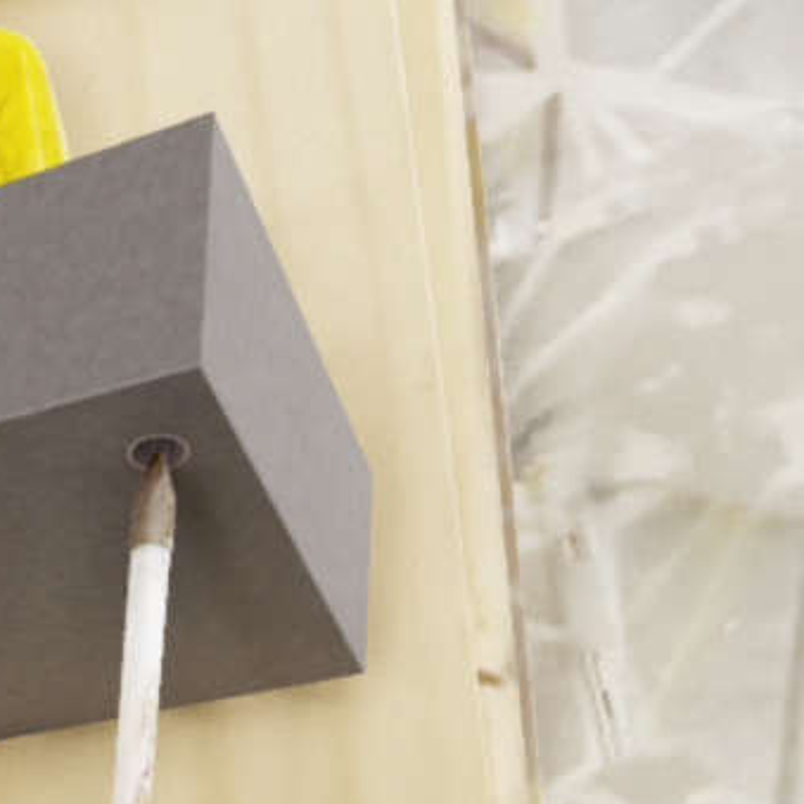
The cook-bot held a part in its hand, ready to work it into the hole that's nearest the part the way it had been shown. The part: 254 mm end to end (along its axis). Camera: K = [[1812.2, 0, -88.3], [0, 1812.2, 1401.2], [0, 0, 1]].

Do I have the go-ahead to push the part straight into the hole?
Not yet. Tilt the part's tail end 4° towards the camera, pivoting on its leading end. Then slide it straight in.
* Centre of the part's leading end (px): [157, 455]
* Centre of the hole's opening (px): [157, 452]
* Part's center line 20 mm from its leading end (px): [149, 609]
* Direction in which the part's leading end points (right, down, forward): [0.05, -1.00, 0.03]
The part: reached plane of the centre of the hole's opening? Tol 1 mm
Yes
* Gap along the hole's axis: 0.7 mm
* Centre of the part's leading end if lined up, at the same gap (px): [157, 457]
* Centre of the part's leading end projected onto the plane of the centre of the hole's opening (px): [157, 450]
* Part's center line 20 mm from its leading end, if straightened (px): [149, 603]
